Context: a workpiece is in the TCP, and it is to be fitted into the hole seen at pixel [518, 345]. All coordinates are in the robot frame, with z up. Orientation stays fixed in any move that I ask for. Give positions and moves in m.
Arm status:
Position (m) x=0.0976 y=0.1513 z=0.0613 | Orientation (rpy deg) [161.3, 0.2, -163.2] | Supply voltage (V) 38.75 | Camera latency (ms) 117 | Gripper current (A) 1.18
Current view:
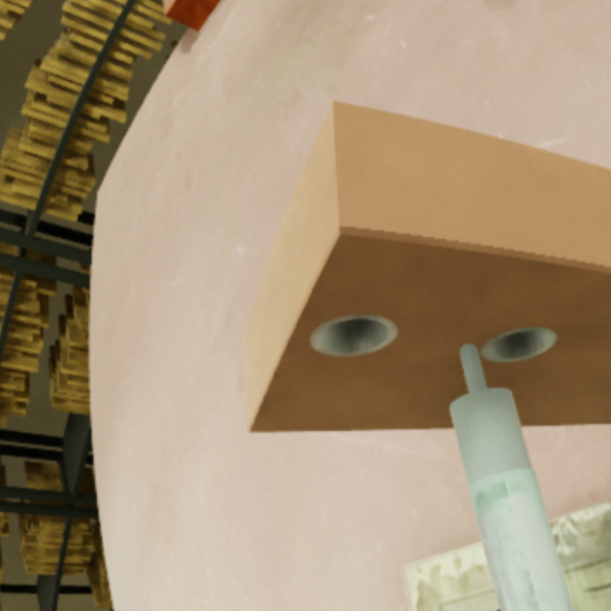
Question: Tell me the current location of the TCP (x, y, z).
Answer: x=0.0976 y=0.1513 z=0.0613

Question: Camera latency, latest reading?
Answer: 117 ms
